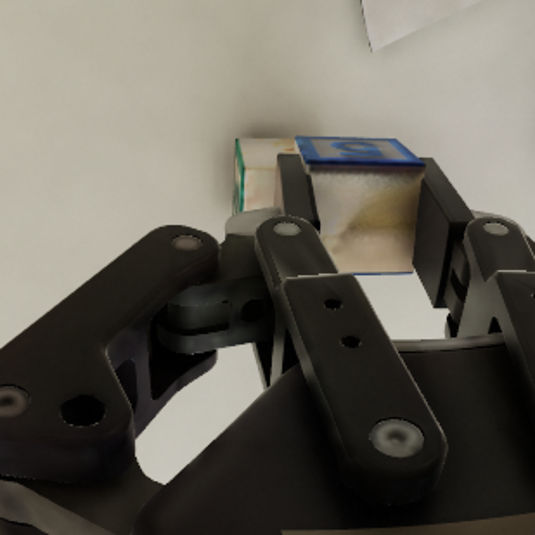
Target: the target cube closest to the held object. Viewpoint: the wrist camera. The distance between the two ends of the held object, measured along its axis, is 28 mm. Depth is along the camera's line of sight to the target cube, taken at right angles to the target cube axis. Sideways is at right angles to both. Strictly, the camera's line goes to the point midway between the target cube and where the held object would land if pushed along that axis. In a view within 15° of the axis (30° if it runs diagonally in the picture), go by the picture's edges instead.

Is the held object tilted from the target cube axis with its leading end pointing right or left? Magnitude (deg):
right, 1 degree
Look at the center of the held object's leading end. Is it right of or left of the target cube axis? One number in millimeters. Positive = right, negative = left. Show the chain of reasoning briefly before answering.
Leading end at [342, 187], target cube at [289, 216]
Gap along the axis ≈ 4.3 mm
Pushed straight on, it lands at [339, 181]
Its miss has a component of 59.8 px right
Scale that way ≈ 3.56 px/mm
Offset = 59.8 / 3.56 = 16.8 mm
=> 16.8
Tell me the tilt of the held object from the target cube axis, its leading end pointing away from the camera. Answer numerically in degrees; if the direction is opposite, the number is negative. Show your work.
Leading end at [342, 187]
20 mm back along its center line: [356, 209]
If it were straight, that would be at [360, 216]
The difference has a component of 8.1 px towards the camera
At about 3.57 px/mm, that's 8.1 / 3.57 = 2.3 mm
Its back end leans asin(2.3 / 20) = 7° that way, so its leading end points away from the camera
=> 7
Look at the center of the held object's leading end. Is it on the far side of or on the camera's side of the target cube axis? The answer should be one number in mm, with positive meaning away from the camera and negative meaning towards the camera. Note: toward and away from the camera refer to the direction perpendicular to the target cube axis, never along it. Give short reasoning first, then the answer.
Leading end at [342, 187], target cube at [289, 216]
Gap along the axis ≈ 4.3 mm
Pushed straight on, it lands at [339, 181]
Its miss has a component of 10.6 px towards the camera
Scale that way ≈ 3.2 px/mm
Offset = 10.6 / 3.2 = 3.3 mm
=> -3.3
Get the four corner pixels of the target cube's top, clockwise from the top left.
[241, 168], [343, 168], [334, 259], [237, 260]
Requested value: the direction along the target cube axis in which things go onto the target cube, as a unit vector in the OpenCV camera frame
[-0.09, -0.25, 0.96]
